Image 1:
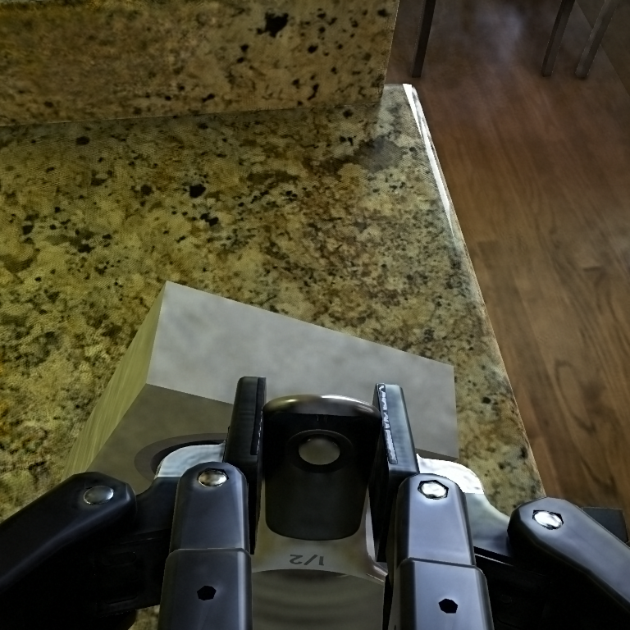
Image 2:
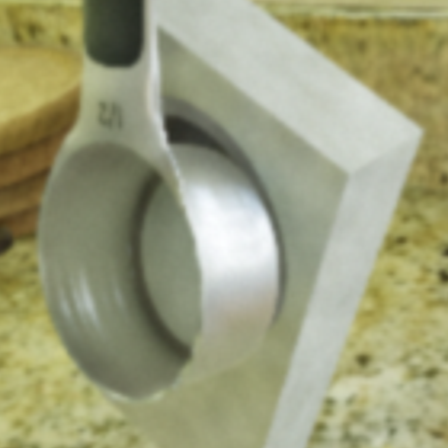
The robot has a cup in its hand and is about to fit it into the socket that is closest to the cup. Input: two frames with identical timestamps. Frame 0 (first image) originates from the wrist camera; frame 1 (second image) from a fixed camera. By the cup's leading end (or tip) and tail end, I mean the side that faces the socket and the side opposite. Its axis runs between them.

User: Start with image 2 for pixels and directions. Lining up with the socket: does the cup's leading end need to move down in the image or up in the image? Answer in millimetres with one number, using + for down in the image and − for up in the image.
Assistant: -10

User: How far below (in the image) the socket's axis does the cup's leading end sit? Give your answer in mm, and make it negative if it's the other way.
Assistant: 10

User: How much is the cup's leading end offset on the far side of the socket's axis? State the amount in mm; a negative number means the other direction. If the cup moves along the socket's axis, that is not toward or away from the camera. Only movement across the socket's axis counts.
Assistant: -19

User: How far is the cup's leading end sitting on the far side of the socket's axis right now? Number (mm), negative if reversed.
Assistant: -19

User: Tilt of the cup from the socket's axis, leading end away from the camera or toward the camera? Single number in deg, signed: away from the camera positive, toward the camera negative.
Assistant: 10

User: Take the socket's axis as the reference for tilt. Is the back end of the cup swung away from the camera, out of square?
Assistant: No
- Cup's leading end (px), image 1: [308, 526]
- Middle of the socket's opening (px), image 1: [251, 476]
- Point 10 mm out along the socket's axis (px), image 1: [248, 504]
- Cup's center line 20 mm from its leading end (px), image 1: [305, 582]
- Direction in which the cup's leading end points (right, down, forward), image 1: [0.03, -0.65, 0.76]
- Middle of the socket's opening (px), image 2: [193, 227]
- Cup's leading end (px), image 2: [202, 262]
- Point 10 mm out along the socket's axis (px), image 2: [171, 240]
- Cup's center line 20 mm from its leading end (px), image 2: [152, 270]
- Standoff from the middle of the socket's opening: 17 mm
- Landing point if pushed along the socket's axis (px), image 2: [239, 240]
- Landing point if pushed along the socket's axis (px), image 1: [310, 479]

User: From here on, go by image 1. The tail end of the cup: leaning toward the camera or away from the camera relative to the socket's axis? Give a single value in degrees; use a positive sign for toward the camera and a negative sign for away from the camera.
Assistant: 18

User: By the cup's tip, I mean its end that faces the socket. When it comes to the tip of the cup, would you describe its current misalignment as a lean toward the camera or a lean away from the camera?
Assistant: Away
